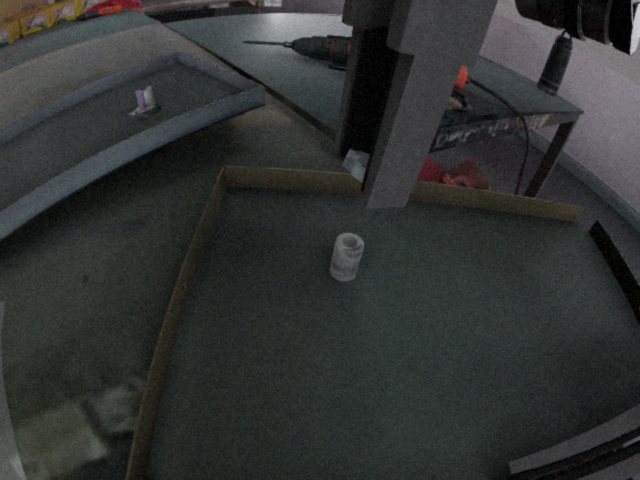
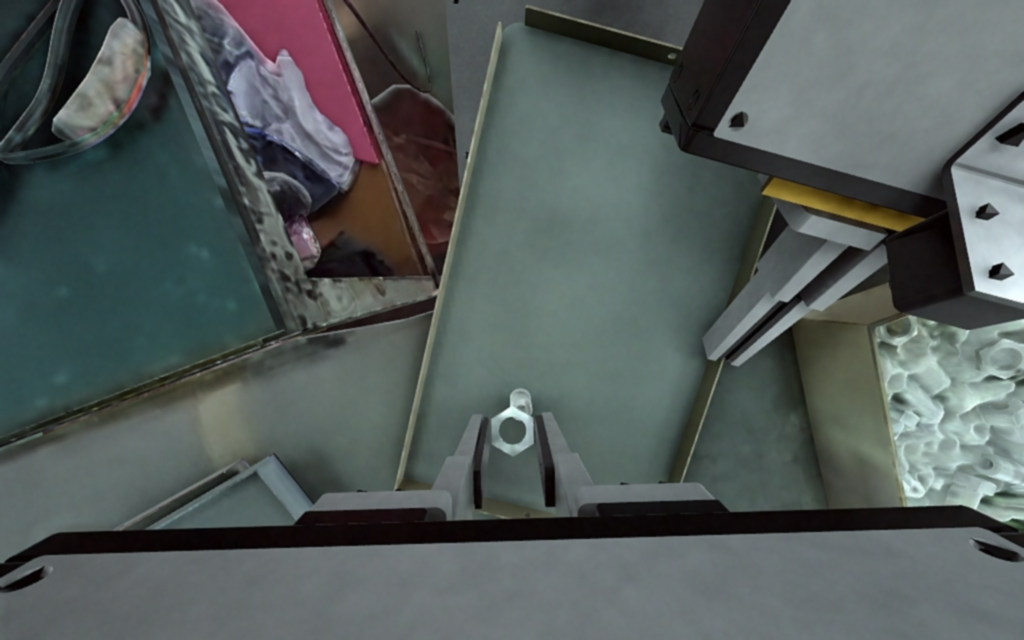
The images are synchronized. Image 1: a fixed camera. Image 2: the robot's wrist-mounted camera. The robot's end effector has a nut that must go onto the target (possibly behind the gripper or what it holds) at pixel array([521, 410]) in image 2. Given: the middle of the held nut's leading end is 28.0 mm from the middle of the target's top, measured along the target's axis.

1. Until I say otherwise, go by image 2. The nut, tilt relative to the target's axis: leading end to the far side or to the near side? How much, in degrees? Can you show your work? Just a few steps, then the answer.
If it were straight, the nut would be seen about 24° from end-on
It's seen about 5° from end-on
Its tail end leans 24 - 5 = 19° to the near side, so its leading end points to the far side
Final answer: Far side, 19°

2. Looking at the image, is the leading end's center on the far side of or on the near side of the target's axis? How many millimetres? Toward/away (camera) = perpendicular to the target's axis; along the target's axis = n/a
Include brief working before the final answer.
Image 2: leading end at [512, 430], target at [521, 410]
Image 1: leading end at [366, 173], target at [350, 242]
Let g be the gap along the axis, d the offset away from image 2's camera, and s the offset to the right in image 2
s ≈ -4.2 mm
In image 2 it looks 7.7 mm out along the axis: 0.36 g + 0.93 d + 0.03 s = 7.7
In image 1 it looks 23.3 mm out along the axis: 0.71 g - 0.34 d - 0.62 s = 23.3
Solving: g = 28.0 mm, d = -2.4 mm
Final answer: Near side, 2.4 mm
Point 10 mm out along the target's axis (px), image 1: [354, 222]
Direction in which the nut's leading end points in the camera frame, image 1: [-0.41, 0.70, 0.59]
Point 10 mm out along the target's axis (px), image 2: [521, 418]
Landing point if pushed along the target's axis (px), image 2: [512, 406]
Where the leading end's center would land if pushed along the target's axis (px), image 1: [352, 233]

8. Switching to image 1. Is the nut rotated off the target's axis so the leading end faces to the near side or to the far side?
Near side
